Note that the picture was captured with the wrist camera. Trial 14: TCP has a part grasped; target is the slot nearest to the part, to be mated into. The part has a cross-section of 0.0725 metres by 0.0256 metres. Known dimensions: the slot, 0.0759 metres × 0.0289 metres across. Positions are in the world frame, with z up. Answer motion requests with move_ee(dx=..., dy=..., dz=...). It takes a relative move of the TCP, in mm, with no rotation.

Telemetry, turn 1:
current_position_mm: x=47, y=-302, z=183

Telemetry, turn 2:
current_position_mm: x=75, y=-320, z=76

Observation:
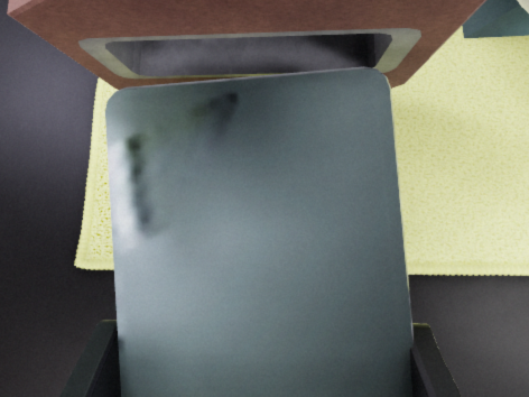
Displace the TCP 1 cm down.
move_ee(dx=0, dy=0, dz=-10)

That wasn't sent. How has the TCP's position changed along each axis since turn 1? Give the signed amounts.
x=28, y=-18, z=-107
